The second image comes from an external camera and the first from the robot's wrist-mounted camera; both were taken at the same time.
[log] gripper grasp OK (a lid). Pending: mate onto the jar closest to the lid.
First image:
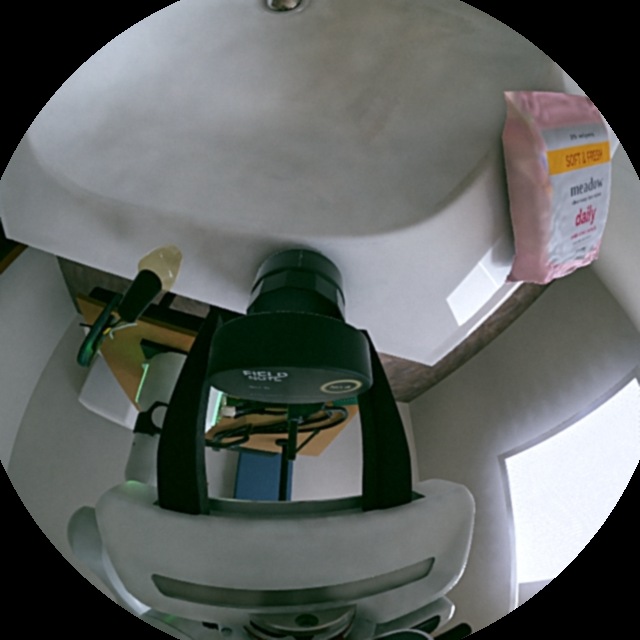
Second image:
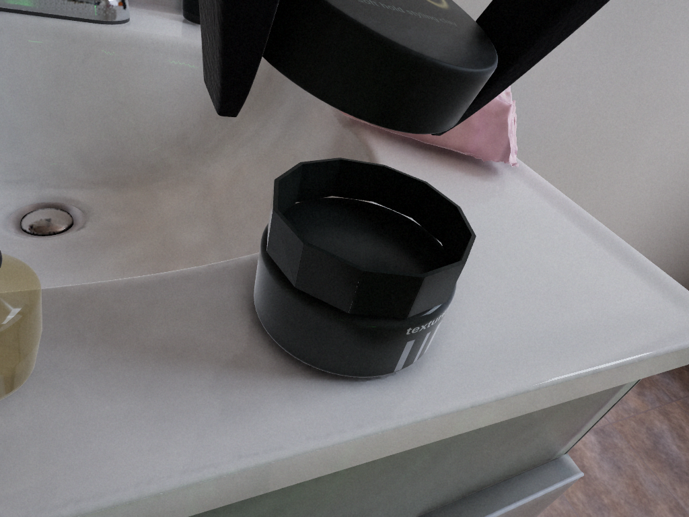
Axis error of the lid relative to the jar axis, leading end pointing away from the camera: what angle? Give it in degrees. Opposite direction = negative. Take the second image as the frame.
7.0
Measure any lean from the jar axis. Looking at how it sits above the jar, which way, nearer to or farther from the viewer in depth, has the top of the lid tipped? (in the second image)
Toward the viewer
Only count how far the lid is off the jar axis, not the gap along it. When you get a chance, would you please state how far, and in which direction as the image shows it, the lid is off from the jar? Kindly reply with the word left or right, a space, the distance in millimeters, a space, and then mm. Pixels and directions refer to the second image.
left 18 mm
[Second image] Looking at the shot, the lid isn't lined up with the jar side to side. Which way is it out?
Left
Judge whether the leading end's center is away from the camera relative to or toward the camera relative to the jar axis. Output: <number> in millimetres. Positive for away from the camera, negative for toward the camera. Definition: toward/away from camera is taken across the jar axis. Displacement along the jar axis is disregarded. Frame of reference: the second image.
18
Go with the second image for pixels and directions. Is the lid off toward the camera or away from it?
away
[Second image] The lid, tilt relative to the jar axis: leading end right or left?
Left
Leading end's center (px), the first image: (289, 350)
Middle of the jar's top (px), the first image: (294, 326)
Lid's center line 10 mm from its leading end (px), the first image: (289, 370)
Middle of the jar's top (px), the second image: (375, 207)
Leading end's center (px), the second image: (353, 54)
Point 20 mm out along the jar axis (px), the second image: (393, 149)
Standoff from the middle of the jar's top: 38 mm
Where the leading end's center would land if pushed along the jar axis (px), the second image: (328, 168)
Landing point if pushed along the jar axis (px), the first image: (296, 297)
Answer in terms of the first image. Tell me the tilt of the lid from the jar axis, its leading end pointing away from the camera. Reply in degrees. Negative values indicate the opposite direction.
-14.1
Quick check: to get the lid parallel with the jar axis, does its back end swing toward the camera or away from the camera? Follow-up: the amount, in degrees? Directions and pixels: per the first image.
Toward, 14.1 degrees
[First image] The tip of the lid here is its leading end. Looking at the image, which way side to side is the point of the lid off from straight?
Left
